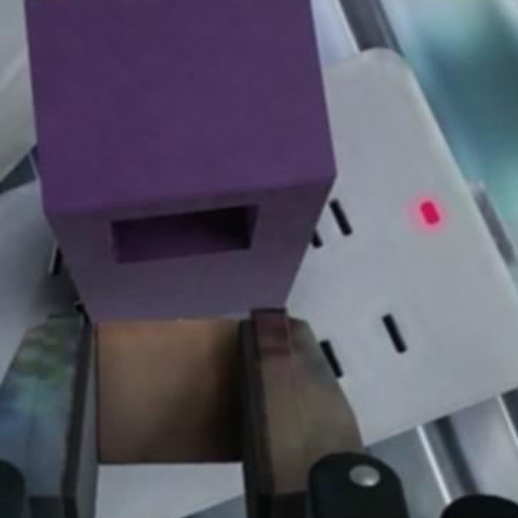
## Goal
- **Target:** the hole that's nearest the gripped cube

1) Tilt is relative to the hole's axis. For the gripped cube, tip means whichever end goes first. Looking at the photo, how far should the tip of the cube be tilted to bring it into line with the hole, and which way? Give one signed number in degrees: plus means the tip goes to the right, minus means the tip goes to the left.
-5.5°
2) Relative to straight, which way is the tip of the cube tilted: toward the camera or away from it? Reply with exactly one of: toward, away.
toward
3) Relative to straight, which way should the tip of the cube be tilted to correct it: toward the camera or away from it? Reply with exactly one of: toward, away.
away
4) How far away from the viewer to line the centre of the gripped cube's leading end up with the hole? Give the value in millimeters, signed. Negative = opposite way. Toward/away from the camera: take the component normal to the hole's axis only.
-3.3
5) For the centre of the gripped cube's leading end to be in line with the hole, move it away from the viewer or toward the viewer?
Toward
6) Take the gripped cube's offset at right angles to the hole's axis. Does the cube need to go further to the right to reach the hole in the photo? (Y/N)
Y
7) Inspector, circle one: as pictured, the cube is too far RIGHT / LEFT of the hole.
Left
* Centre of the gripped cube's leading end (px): (167, 328)
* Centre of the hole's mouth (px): (182, 236)
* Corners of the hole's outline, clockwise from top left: (104, 222), (259, 203), (250, 248), (115, 264)
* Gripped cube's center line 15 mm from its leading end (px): (169, 431)
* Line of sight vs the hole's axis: 72.7°
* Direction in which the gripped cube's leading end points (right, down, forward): [-0.01, -1.00, 0.09]
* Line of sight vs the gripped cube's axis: 83.3°
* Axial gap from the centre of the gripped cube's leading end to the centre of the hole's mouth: 12.4 mm
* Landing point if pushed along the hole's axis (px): (158, 246)
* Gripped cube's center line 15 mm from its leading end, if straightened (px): (179, 430)
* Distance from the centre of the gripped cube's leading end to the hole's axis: 4.9 mm
